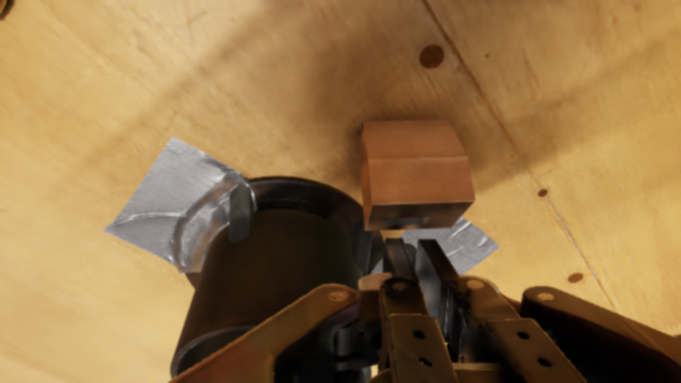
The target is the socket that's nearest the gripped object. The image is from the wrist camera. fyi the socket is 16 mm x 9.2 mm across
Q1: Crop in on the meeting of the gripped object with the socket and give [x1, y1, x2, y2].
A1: [350, 150, 460, 260]
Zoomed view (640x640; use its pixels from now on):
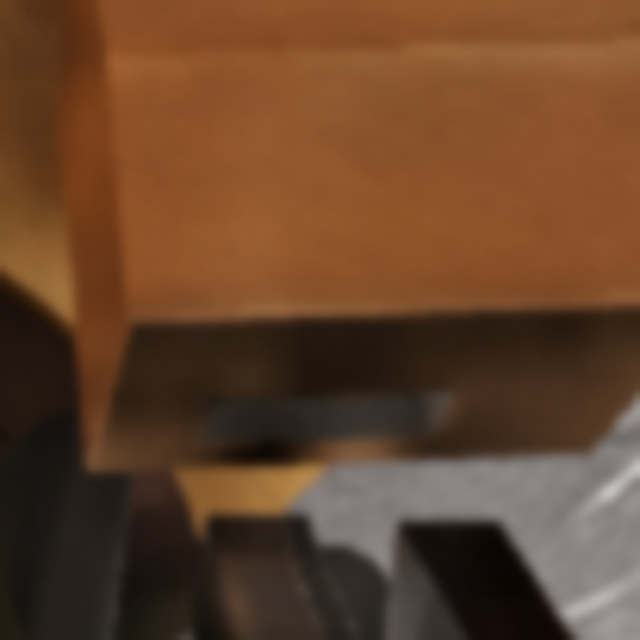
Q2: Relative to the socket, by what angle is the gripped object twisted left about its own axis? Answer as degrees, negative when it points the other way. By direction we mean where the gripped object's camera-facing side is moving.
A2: -13
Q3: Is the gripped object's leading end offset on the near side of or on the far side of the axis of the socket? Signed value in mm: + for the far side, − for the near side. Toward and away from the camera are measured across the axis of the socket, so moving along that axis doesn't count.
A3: 14.1
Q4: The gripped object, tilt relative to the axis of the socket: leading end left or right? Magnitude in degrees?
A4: Right, 3°
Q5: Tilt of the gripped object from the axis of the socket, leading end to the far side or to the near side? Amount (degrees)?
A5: 0°
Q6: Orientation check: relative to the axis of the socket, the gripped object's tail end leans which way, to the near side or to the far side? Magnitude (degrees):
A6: 0°
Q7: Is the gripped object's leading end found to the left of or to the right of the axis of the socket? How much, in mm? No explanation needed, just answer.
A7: Left, 1.2 mm
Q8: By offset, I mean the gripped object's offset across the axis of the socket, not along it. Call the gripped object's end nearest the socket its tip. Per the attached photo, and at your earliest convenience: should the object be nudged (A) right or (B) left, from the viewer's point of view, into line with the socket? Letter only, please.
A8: A
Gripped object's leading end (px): (322, 548)
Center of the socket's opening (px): (325, 418)
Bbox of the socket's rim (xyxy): [198, 392, 459, 443]
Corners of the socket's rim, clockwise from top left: (215, 400), (459, 392), (429, 435), (198, 443)
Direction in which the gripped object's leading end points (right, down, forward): [0.01, -0.93, 0.37]
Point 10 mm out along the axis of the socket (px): (342, 564)
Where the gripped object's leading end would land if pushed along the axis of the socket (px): (314, 479)
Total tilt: 3°
